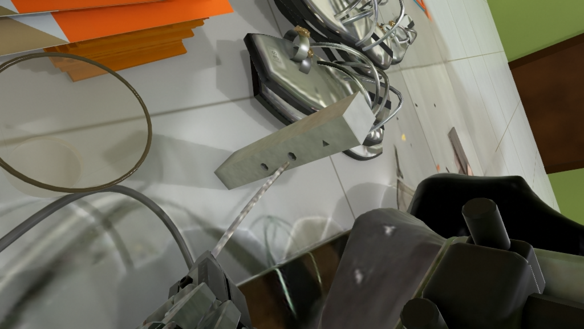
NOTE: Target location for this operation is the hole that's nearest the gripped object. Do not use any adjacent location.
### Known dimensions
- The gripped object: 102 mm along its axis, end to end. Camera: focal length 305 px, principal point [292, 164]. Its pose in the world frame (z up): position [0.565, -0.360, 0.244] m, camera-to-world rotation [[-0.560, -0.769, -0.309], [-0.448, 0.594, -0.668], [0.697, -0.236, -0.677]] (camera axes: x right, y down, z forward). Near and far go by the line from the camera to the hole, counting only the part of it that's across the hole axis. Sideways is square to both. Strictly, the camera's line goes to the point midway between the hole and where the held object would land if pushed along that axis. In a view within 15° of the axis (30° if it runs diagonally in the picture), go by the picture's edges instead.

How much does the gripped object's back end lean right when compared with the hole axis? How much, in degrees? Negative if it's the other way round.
0

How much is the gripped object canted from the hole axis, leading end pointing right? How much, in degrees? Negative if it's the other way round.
0
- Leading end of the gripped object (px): [287, 162]

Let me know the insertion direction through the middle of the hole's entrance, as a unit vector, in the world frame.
[0.00, -1.00, 0.00]

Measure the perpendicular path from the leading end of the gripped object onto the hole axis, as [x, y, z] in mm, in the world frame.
[-0.6, 0.0, -2.6]
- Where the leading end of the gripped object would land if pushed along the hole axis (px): [293, 155]
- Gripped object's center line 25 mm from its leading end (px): [270, 185]

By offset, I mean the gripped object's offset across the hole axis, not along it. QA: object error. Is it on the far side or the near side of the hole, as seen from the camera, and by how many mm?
Near side, 3 mm

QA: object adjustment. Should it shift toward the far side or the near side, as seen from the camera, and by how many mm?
Far side, 3 mm
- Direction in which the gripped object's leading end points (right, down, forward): [0.45, -0.60, 0.66]
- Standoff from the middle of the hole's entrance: 1.0 cm

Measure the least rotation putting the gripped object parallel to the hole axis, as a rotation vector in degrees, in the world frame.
[1, 0, 0]

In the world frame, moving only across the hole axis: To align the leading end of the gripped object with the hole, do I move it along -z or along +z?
-z
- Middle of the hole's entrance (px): [291, 156]
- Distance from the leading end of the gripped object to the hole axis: 0.3 cm
